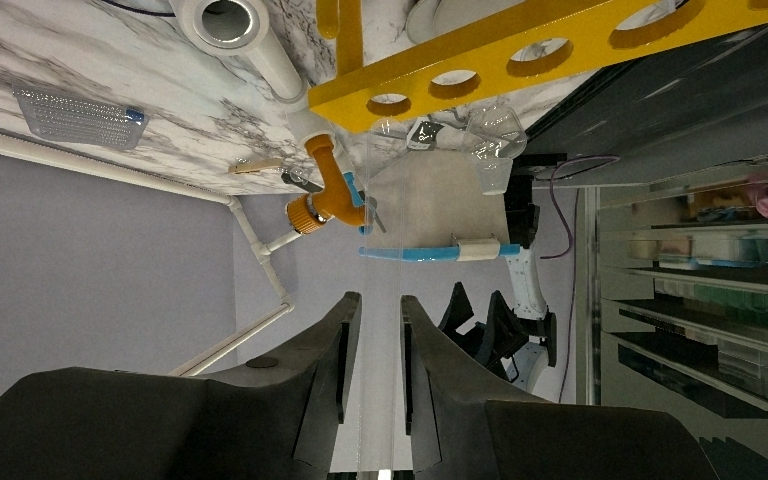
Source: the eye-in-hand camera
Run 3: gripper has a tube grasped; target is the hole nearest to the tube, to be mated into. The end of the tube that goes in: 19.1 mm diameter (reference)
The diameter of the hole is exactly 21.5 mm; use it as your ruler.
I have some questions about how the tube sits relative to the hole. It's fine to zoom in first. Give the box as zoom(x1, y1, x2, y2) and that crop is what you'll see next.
zoom(240, 50, 470, 280)
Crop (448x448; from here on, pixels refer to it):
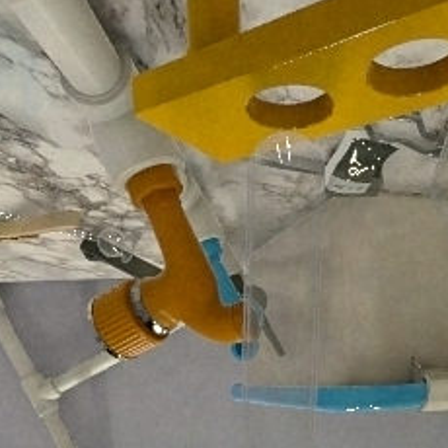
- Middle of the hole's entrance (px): [290, 109]
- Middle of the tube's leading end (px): [288, 134]
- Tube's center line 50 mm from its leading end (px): [280, 333]
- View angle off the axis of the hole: 64 degrees
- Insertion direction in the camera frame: [-0.03, -1.00, 0.01]
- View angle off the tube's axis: 71 degrees
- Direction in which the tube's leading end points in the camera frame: [0.04, -1.00, -0.07]
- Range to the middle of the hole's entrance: 15.1 cm
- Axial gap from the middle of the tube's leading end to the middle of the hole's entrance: 6.1 mm
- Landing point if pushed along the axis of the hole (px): [287, 110]
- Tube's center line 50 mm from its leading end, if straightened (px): [294, 332]

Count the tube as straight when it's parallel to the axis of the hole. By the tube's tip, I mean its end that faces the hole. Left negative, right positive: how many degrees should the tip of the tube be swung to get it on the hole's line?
-4°

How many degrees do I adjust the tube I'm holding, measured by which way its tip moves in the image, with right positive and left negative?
-4°

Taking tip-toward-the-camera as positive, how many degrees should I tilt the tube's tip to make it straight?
-5 degrees

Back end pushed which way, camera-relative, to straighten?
Toward the camera.

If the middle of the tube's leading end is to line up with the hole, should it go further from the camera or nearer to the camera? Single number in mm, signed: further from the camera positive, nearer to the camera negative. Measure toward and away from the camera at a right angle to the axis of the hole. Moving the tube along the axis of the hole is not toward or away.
-0.6
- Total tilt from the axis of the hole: 6 degrees
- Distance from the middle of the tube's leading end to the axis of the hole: 1.0 mm
